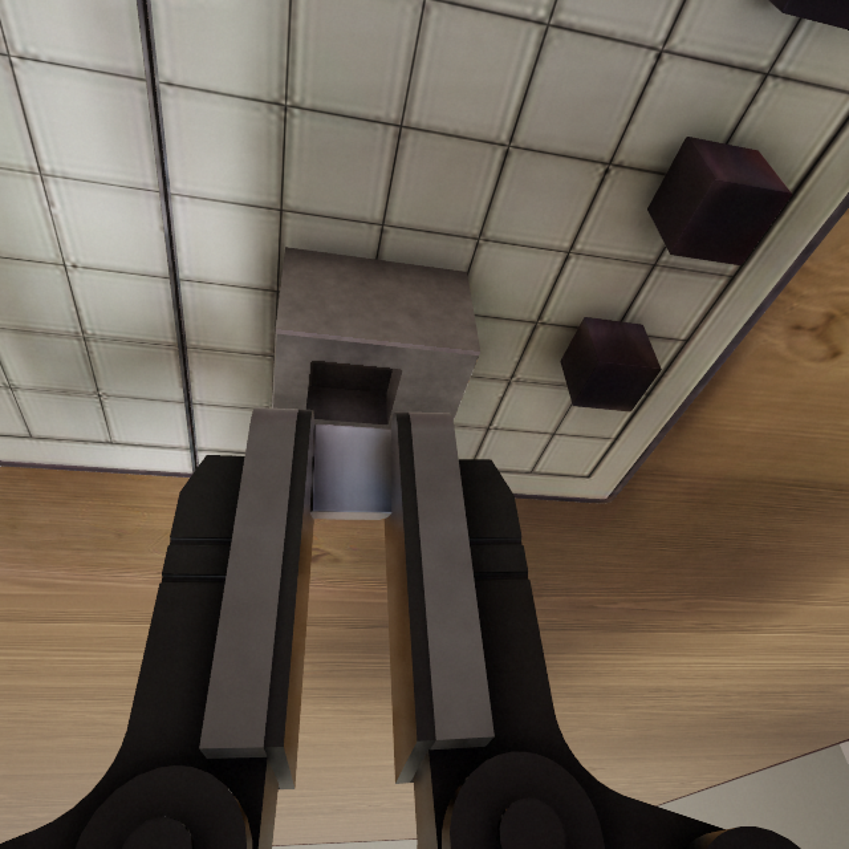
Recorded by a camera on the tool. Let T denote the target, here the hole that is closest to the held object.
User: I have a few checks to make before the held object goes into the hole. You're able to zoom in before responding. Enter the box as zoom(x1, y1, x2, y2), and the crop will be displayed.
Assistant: zoom(150, 270, 430, 550)
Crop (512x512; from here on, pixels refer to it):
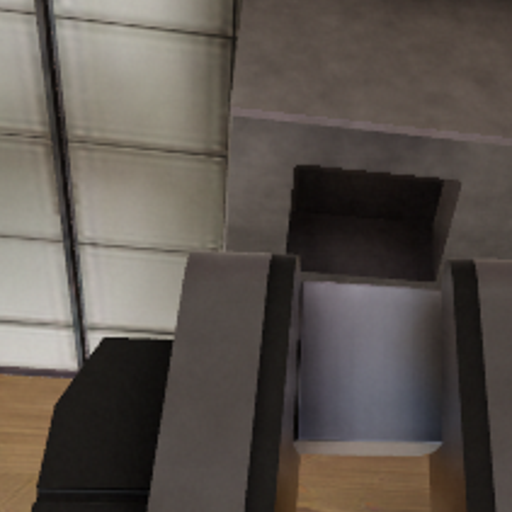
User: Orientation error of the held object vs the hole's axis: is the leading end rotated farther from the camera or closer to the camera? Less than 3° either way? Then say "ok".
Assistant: closer
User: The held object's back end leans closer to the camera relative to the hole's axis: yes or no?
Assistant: no
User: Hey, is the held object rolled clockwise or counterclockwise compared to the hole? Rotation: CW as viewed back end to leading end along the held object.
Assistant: clockwise
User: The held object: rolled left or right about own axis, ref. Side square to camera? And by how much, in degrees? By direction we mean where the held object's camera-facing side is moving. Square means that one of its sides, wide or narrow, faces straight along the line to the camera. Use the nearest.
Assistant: 12° right
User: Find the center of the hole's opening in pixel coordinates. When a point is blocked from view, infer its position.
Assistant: [369, 227]
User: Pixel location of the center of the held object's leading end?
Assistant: [366, 301]
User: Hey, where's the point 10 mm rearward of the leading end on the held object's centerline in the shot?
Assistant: [364, 439]
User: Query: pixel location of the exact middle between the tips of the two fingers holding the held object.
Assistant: [368, 418]
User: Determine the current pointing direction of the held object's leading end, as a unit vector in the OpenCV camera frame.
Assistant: [-0.01, -0.97, 0.23]
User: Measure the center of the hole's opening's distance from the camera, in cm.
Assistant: 9.0 cm
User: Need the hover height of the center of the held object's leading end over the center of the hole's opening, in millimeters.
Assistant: 7.3
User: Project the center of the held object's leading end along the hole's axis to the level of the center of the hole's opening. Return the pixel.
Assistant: [367, 226]
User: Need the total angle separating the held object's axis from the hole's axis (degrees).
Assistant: 26
